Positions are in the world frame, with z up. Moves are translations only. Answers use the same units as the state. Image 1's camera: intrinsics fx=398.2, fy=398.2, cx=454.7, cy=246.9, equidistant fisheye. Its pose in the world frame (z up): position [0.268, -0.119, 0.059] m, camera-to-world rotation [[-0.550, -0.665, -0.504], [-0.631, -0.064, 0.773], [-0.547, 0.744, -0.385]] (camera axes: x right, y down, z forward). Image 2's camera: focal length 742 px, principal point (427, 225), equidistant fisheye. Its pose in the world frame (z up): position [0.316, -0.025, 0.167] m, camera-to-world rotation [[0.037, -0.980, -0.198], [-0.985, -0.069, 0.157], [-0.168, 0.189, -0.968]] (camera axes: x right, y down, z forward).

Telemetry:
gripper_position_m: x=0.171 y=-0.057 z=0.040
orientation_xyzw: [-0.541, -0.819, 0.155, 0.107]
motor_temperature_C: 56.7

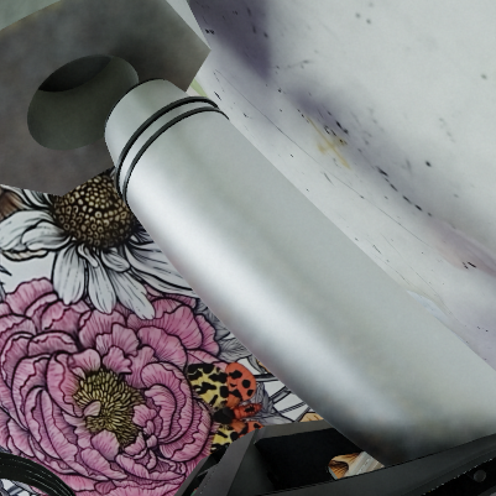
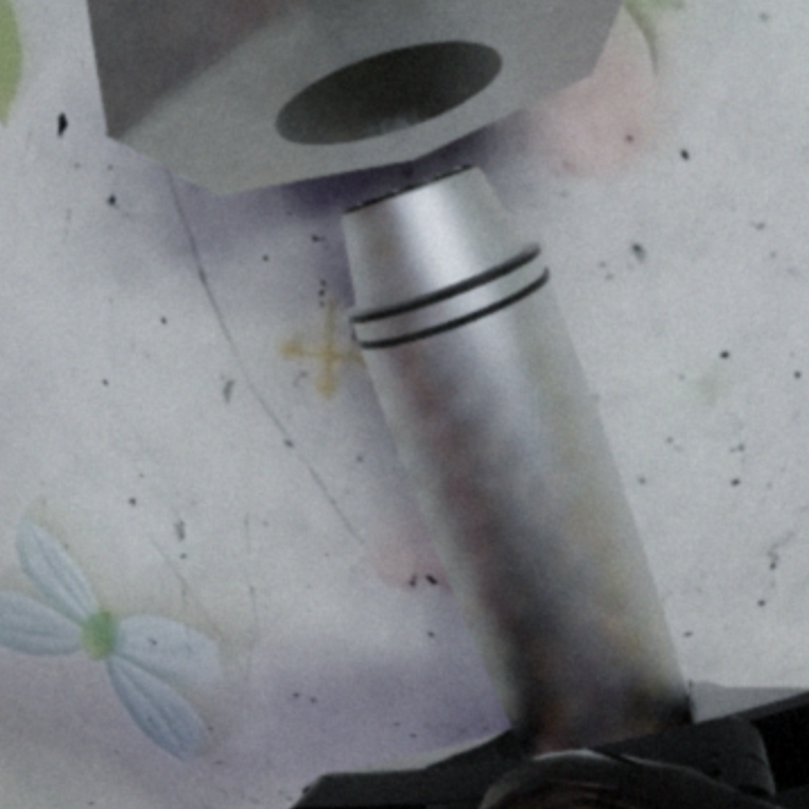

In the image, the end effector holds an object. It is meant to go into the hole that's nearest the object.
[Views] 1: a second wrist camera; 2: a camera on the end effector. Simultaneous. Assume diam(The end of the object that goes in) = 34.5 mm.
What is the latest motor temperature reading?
56.7 C
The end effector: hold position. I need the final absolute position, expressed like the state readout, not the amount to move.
x=0.171 y=-0.057 z=0.040
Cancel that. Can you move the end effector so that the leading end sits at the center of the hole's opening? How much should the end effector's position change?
x=0.015 y=0.001 z=0.010
